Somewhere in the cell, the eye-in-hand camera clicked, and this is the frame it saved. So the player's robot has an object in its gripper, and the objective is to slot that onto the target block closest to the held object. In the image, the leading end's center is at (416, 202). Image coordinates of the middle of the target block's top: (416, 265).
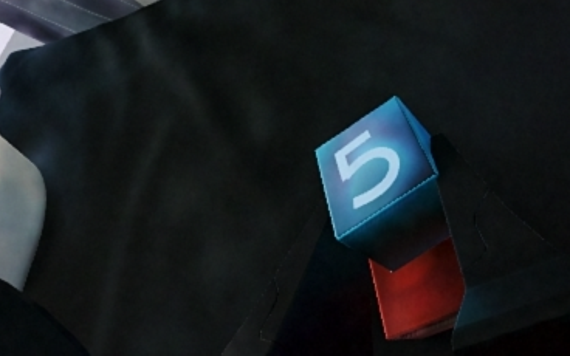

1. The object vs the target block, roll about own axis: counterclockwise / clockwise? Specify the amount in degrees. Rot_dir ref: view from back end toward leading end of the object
Counterclockwise, 9.0°

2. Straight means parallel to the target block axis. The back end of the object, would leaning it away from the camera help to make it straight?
No

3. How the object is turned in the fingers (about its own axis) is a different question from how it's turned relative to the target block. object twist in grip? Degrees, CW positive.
-10.8°

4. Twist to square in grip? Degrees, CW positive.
+10.8°

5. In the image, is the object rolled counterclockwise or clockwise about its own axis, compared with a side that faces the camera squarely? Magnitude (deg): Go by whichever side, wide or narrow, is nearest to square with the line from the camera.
Clockwise, 22.2°

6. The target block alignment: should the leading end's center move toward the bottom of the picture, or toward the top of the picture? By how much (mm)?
Down, 16 mm

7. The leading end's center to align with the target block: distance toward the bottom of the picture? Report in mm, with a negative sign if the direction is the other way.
16

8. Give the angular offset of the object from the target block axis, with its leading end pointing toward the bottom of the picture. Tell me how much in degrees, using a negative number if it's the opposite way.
5.4

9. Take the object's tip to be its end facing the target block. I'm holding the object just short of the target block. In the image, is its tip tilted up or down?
Down

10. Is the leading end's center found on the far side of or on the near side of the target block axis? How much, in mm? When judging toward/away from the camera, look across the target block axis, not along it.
Far side, 5 mm

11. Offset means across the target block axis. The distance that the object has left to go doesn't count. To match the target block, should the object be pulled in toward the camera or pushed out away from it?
Pulled in
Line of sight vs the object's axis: 33.4°
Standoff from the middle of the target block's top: 5 mm
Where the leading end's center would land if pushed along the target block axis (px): (422, 206)
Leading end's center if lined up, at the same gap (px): (409, 263)
